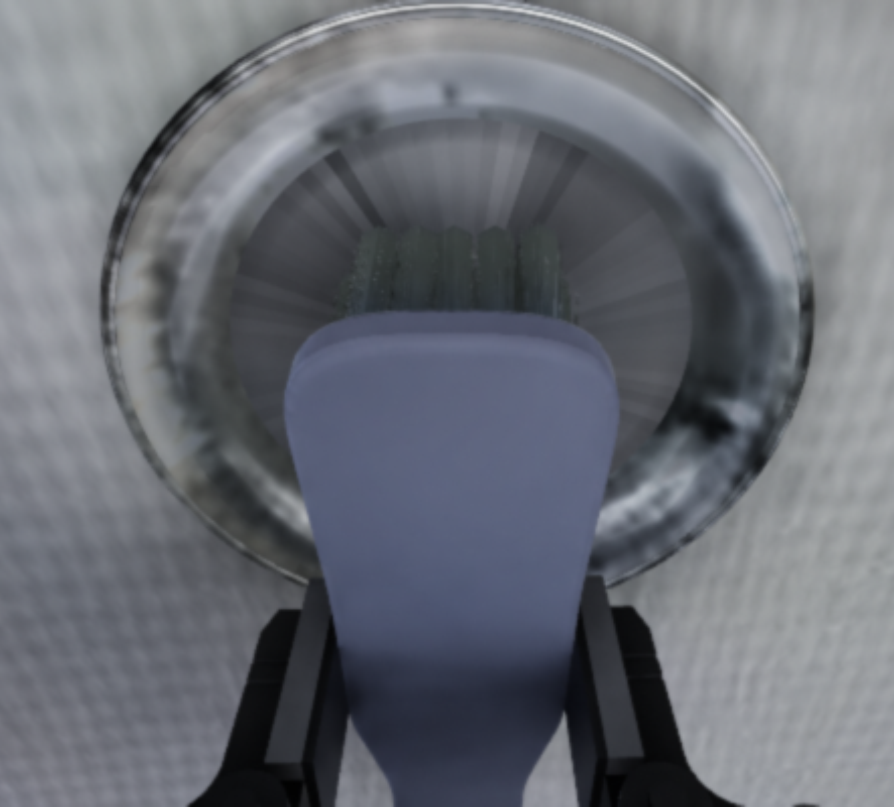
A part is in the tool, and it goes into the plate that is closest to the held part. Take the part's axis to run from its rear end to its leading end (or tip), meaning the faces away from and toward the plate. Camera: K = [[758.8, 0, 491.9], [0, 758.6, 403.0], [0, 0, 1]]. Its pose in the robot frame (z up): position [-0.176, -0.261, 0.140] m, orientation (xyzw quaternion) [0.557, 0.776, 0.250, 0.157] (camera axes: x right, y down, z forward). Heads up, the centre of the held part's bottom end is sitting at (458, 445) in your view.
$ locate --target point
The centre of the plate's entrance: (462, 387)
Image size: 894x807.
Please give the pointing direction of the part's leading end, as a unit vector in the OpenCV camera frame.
[-0.02, -0.69, 0.73]

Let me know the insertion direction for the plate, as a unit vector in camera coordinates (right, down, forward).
[-0.04, -0.56, 0.83]

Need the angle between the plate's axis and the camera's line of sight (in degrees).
33.0

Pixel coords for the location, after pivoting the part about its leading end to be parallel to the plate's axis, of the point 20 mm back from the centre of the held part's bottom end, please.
(458, 524)

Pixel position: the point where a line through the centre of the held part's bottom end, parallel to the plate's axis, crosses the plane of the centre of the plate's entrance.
(458, 387)

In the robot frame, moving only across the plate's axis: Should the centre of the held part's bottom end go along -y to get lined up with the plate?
No

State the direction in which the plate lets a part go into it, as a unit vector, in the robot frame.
[0.00, 0.00, -1.00]

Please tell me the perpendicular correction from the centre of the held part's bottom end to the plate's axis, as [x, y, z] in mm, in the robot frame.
[-0.3, 0.7, 0.0]

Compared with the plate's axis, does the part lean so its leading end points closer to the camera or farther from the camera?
Closer

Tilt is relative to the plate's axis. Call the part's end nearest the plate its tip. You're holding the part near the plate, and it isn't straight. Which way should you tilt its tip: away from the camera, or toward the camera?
away

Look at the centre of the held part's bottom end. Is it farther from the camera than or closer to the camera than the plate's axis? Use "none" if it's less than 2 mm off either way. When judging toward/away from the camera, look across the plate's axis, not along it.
none

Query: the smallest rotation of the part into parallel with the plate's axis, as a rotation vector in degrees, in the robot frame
[2, -9, 0]
